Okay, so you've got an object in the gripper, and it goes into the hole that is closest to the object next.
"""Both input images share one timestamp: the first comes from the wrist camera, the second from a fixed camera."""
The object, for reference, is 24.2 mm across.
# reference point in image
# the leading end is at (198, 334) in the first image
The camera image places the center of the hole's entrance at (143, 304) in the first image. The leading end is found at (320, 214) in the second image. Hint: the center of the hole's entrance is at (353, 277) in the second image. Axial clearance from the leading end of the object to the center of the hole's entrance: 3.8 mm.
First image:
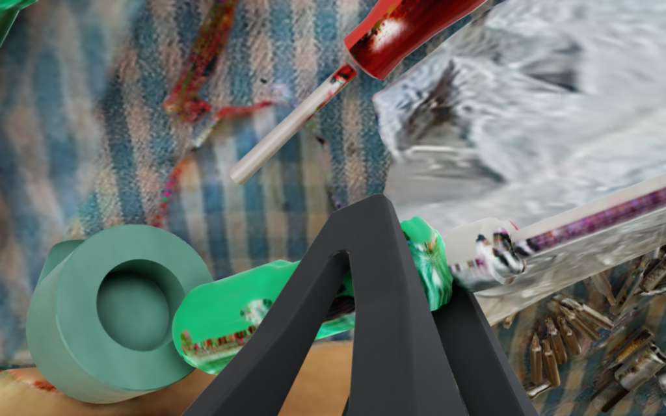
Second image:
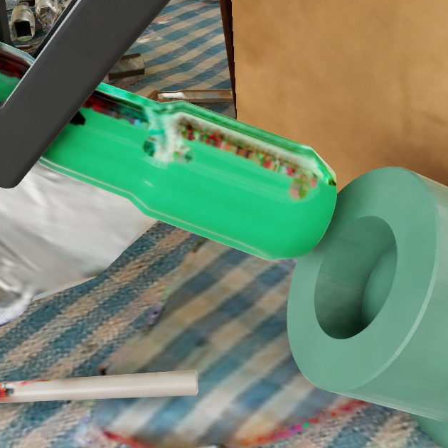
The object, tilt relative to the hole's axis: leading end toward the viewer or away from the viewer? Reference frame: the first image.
toward
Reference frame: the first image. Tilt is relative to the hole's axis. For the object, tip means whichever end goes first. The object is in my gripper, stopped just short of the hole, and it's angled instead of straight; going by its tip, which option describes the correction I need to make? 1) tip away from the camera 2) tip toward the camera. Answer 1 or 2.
1
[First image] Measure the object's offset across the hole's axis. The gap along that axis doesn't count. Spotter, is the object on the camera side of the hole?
No
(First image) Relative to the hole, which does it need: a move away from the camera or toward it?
toward
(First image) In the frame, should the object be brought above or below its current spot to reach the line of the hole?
Above
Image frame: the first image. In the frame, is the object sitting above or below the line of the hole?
Below
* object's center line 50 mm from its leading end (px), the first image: (332, 289)
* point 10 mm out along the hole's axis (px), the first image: (157, 296)
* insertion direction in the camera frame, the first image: [-0.57, 0.31, 0.76]
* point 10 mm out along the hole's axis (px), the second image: (311, 262)
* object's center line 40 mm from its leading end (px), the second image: (135, 150)
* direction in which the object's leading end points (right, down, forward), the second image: [0.93, 0.28, 0.24]
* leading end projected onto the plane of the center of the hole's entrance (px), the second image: (335, 220)
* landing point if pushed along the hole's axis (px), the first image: (192, 337)
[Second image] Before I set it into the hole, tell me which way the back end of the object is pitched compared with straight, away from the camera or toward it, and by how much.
Away from the camera by 12°
